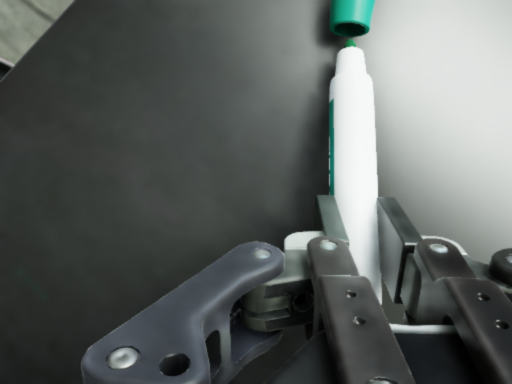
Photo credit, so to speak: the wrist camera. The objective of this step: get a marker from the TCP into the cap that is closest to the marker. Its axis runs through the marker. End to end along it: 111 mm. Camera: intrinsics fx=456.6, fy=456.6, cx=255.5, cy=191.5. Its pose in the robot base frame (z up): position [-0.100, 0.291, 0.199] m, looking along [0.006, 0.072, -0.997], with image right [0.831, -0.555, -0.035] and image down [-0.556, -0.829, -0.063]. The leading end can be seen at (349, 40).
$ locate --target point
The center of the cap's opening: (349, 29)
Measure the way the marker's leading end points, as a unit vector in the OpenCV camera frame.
[0.05, -0.94, 0.34]

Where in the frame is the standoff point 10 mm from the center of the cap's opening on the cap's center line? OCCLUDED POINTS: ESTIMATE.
(346, 52)

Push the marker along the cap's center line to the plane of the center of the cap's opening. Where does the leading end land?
(350, 34)

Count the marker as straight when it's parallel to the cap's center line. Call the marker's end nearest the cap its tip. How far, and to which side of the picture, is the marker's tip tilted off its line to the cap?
7° to the left

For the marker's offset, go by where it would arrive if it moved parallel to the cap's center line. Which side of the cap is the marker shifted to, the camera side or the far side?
The far side, 5.1 mm.

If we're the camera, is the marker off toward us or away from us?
away from us

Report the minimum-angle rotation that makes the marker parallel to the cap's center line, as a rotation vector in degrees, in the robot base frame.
[13, -12, -6]

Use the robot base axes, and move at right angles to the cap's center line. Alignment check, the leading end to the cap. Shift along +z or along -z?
+z

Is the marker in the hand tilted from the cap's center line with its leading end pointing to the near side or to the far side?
Far side

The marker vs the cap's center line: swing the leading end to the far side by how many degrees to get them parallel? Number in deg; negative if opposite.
-17

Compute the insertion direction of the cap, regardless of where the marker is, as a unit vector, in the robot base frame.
[0.67, 0.74, 0.01]

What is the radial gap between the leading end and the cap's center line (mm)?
5.2
